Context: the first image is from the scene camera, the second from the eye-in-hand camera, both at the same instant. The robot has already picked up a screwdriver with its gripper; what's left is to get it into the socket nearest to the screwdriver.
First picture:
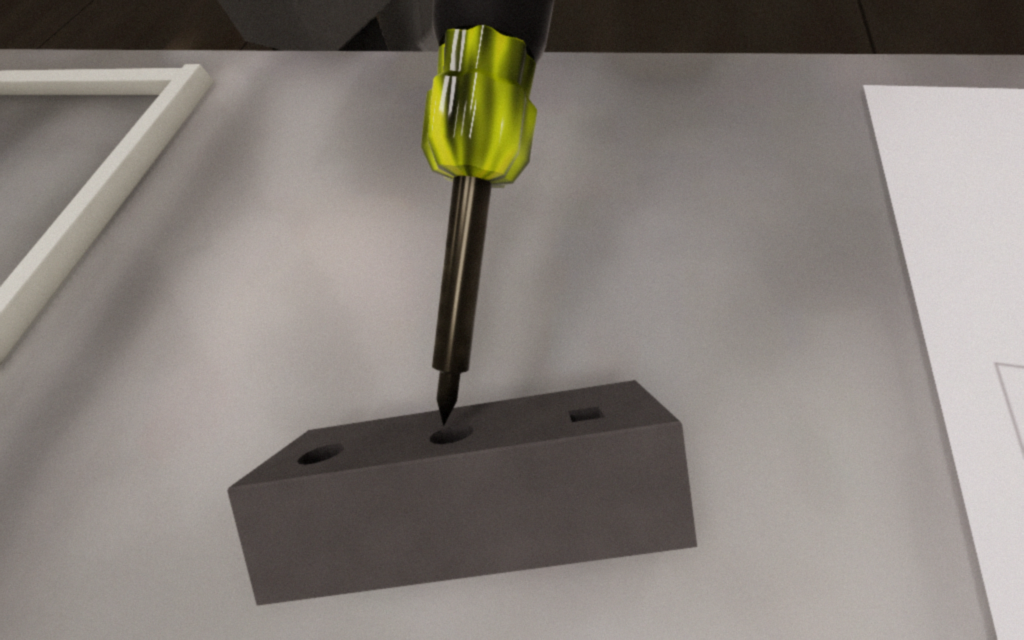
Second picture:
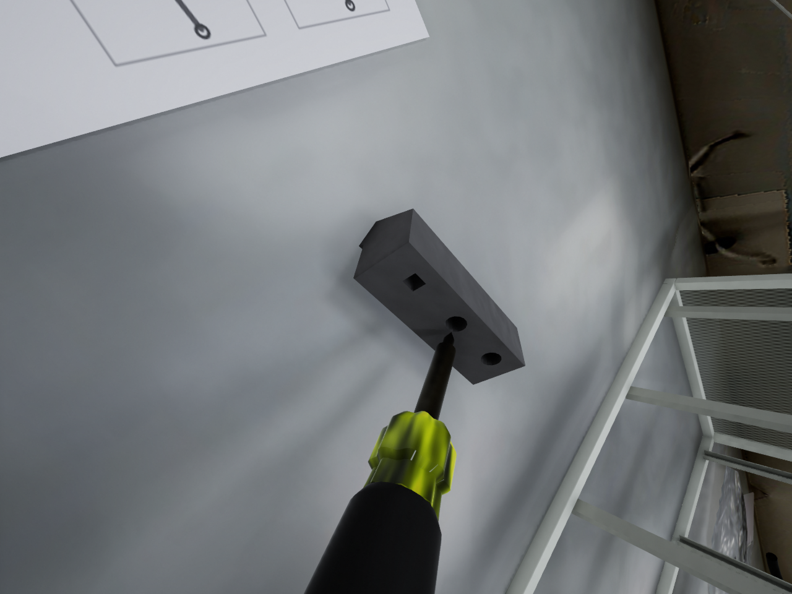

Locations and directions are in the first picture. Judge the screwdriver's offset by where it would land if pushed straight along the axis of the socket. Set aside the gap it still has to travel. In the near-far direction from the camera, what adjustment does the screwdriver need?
Move it nearer the camera.
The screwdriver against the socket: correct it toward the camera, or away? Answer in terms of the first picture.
toward the camera
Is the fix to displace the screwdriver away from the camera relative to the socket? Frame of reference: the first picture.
No
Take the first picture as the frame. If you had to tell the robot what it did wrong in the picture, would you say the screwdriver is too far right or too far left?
I'd say it's too far left.
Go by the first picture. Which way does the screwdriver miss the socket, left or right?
left
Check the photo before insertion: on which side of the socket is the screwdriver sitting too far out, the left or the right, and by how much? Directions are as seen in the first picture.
The left, 1.6 mm
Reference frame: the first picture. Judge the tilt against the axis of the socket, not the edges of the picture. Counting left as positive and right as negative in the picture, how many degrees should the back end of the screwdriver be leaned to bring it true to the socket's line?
17°
